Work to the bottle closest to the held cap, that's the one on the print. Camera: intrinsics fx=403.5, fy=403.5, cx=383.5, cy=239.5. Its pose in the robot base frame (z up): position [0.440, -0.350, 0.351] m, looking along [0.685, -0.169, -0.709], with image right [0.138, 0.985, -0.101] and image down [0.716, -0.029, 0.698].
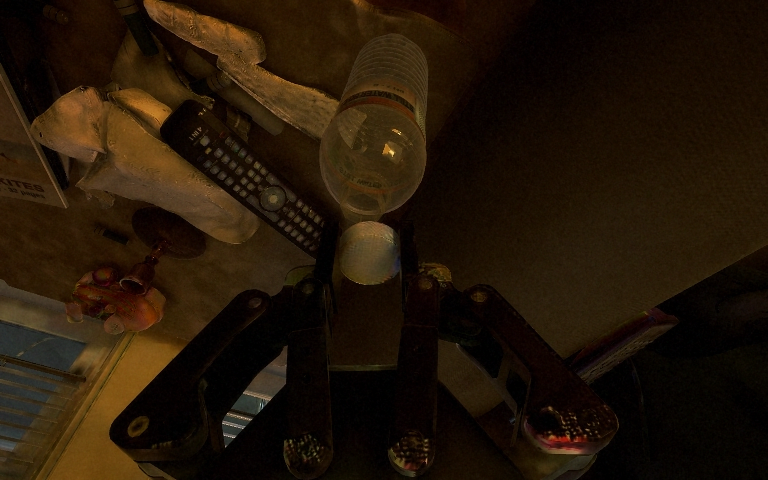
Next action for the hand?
Swing the held cap's tail end 5° left and 9° to the far side, pivoting on its leading end. Move the held cap 8 mm left and 8 mm to the far side. Then push it straight on.
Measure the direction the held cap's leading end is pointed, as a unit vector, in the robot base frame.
[0.13, -0.13, -0.98]
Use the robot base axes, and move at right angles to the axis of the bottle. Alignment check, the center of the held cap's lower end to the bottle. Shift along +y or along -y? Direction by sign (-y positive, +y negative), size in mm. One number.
+10
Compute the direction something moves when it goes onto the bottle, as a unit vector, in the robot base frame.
[0.00, 0.00, -1.00]
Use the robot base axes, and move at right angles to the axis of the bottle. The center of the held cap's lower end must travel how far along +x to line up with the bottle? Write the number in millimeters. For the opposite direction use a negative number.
+5
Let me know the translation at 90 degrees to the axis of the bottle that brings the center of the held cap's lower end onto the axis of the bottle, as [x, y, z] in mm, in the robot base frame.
[5.3, -9.8, 0.0]
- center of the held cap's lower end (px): (370, 247)
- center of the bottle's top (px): (361, 209)
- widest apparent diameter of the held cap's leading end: 64 px
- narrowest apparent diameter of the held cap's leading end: 50 px
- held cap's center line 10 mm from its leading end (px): (369, 261)
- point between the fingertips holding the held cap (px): (370, 236)
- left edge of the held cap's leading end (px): (338, 243)
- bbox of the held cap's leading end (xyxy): [338, 221, 402, 271]
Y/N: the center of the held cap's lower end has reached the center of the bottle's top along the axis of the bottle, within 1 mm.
no
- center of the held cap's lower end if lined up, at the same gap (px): (351, 256)
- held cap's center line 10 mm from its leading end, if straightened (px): (367, 263)
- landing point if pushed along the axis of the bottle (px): (378, 200)
